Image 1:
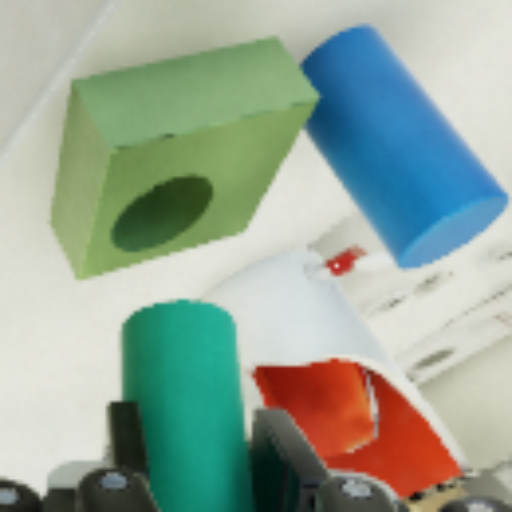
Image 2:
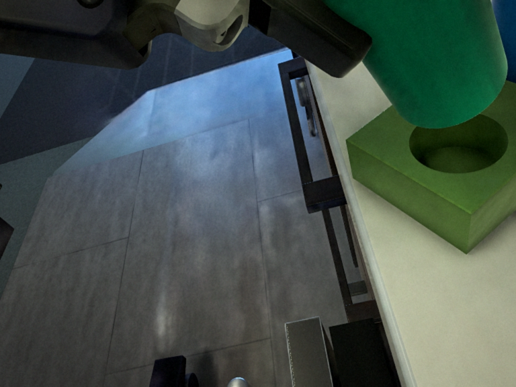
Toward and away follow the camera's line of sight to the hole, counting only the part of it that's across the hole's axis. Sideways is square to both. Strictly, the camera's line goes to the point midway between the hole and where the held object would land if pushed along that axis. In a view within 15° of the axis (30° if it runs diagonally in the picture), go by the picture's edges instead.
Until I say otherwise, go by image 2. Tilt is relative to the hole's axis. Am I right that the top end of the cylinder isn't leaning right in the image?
Yes
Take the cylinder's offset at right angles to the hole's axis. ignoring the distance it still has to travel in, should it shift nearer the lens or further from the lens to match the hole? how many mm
further from the lens, 10.4 mm
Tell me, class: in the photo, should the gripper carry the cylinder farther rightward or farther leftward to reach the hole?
It should carry it farther rightward.
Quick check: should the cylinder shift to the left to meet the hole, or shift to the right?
It should shift to the right.
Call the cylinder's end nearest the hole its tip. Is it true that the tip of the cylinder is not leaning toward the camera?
Yes
